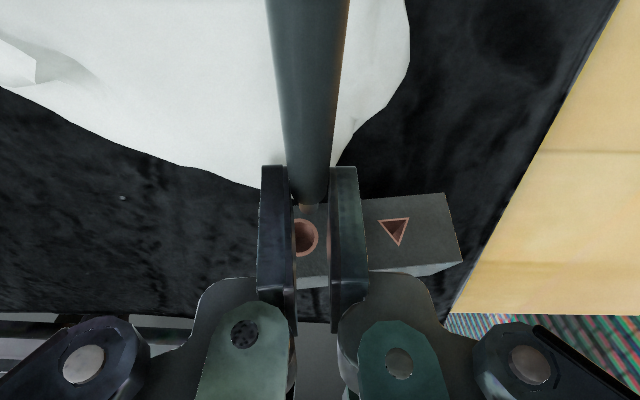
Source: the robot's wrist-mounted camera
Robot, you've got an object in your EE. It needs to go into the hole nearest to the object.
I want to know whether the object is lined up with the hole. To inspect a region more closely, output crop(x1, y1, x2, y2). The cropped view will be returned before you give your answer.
crop(230, 150, 380, 300)
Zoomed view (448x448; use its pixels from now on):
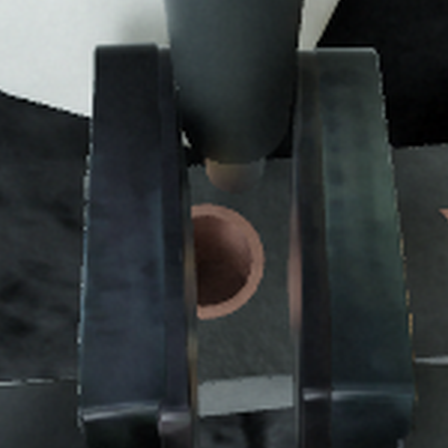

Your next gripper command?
Shift the object 4.0 mm left and 4.8 mm toward the camera. Then push it straight in.
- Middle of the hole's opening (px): (205, 260)
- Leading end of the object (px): (234, 166)
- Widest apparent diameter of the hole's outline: 94 px
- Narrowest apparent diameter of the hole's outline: 91 px
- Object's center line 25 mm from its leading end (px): (234, 50)
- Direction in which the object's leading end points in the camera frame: [-0.03, 0.38, 0.92]
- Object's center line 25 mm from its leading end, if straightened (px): (233, 55)
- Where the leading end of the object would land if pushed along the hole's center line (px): (235, 219)
